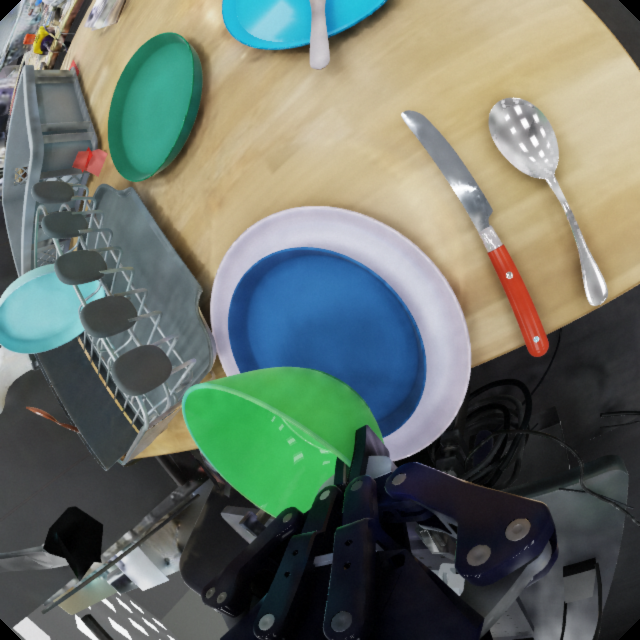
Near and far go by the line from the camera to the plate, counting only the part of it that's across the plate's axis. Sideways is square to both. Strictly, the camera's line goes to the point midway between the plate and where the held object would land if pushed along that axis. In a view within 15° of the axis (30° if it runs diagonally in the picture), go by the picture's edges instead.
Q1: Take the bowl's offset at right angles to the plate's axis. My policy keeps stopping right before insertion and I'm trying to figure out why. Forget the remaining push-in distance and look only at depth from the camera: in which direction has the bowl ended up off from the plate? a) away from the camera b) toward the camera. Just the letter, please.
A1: a
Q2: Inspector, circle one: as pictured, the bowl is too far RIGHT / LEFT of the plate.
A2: Right
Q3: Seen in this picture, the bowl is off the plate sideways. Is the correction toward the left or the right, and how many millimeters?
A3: Toward the left, 33.1 mm
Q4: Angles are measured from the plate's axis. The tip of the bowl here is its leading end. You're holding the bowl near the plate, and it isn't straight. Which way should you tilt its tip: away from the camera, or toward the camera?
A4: away
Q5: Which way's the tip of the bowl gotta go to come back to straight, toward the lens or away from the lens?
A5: Away
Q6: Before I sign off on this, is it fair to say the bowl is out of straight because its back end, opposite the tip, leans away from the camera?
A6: Yes
